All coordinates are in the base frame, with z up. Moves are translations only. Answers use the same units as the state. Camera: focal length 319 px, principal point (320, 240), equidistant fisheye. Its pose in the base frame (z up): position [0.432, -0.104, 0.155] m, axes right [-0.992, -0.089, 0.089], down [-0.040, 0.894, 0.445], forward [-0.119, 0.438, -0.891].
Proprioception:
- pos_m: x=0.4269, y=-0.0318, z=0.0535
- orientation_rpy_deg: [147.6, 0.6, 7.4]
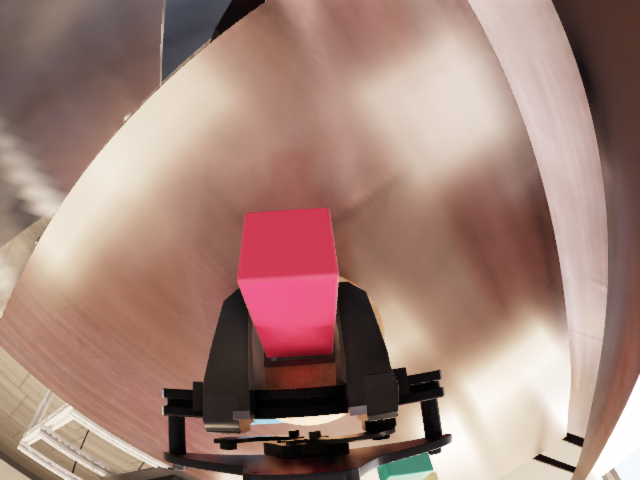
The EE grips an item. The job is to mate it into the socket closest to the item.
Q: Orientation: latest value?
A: [147.6, 0.6, 7.4]
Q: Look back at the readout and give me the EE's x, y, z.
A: x=0.4269, y=-0.0318, z=0.0535
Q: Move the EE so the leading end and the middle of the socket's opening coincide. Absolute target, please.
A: x=0.4246, y=-0.0295, z=0.0521
